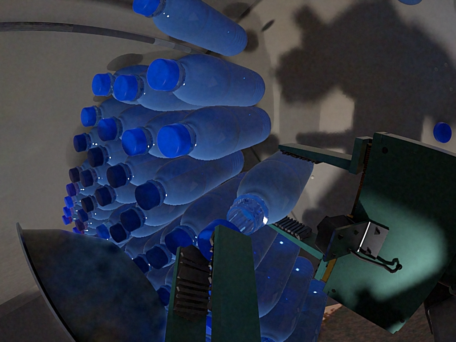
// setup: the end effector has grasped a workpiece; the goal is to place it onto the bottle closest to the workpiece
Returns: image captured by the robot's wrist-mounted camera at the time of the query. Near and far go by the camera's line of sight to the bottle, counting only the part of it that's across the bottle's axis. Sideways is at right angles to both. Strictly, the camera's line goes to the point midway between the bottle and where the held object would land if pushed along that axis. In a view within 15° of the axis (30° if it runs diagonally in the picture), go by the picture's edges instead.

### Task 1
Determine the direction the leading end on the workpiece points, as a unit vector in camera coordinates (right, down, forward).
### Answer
[0.49, -0.27, 0.83]
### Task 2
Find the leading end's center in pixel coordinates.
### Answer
(225,238)
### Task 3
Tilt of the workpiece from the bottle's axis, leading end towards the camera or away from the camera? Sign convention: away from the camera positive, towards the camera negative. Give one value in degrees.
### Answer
-1
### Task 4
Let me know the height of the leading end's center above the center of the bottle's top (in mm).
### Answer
20.2 mm
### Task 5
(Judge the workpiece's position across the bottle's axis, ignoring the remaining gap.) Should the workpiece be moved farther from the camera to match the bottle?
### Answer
No
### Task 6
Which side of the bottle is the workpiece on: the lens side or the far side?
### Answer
the far side
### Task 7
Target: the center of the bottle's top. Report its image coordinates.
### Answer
(240,221)
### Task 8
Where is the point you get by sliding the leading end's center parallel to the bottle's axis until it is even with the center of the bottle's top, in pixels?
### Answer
(238,224)
